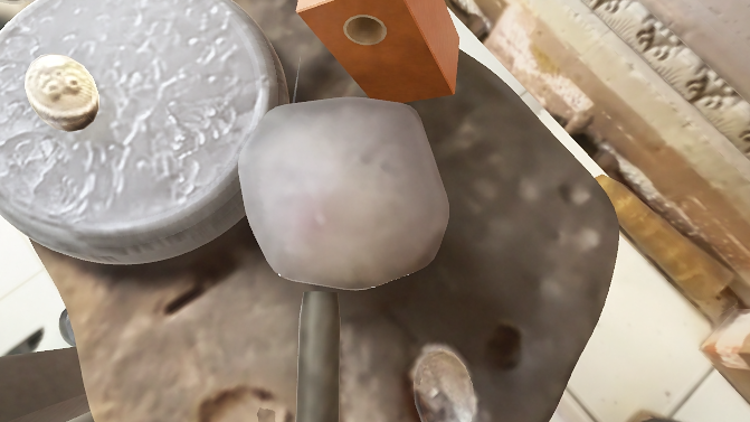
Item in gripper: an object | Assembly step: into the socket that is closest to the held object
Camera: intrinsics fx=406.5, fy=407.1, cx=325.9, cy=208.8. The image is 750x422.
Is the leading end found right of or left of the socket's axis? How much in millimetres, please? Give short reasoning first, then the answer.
Leading end at [320, 292], socket at [364, 30]
Gap along the axis ≈ 74.2 mm
Pushed straight in, it lands at [363, 34]
Its miss has a component of 1.3 px left
Scale that way ≈ 3.48 px/mm
Offset = 1.3 / 3.48 = 0.4 mm
Answer: Left, 0.4 mm
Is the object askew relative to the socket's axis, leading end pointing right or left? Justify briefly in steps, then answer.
Leading end at [320, 292]
20 mm back along its center line: [318, 381]
If it were straight, that would be at [306, 380]
The difference has a component of 12.3 px right
At about 4.35 px/mm, that's 12.3 / 4.35 = 2.8 mm
Its rear end leans asin(2.8 / 20) = 8° that way, so its leading end points left
Answer: Left
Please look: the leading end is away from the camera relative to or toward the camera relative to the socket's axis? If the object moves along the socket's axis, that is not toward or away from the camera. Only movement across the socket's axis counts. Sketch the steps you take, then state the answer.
Leading end at [320, 292], socket at [364, 30]
Gap along the axis ≈ 74.2 mm
Pushed straight in, it lands at [363, 34]
Its miss has a component of 3.8 px away from the camera
Scale that way ≈ 2.38 px/mm
Offset = 3.8 / 2.38 = 1.6 mm
Answer: Away
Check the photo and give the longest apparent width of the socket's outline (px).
38 px
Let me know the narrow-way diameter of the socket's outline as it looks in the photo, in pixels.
26 px
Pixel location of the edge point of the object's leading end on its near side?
[320, 291]
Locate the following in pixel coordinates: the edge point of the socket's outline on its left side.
[346, 27]
